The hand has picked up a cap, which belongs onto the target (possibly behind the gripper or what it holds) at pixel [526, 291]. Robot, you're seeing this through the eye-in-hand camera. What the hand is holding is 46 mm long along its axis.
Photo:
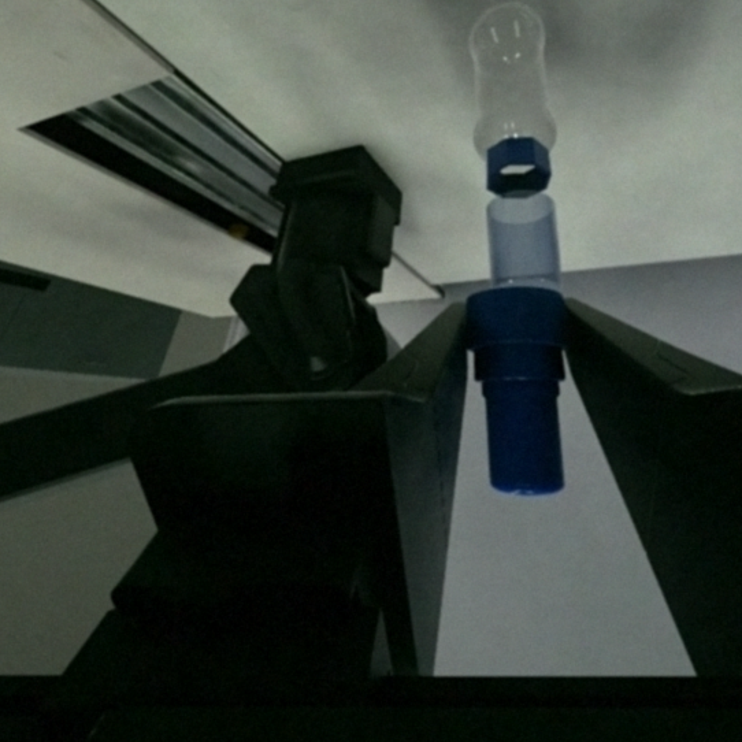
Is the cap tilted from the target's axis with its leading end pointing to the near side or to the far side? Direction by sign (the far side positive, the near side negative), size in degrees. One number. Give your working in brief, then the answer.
If it were straight, the cap would be seen about 74° from end-on
It's seen about 75° from end-on
Its tail end leans 75 - 74 = 1° to the far side, so its leading end points to the near side
Final answer: -1
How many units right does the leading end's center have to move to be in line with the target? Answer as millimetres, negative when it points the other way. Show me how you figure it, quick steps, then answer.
Leading end at [513, 299], target at [526, 291]
Gap along the axis ≈ 2.8 mm
Pushed straight on, it lands at [512, 290]
Its miss has a component of 13.5 px left
Scale that way ≈ 3.45 px/mm
Offset = 13.5 / 3.45 = 3.9 mm
Final answer: 3.9
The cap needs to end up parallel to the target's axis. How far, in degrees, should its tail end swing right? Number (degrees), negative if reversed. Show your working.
Leading end at [513, 299]
30 mm back along its center line: [521, 416]
If it were straight, that would be at [520, 416]
The difference has a component of 1.2 px right
At about 4.02 px/mm, that's 1.2 / 4.02 = 0.3 mm
Its tail end leans asin(0.3 / 30) = 1° that way, so its leading end points left
Final answer: -1
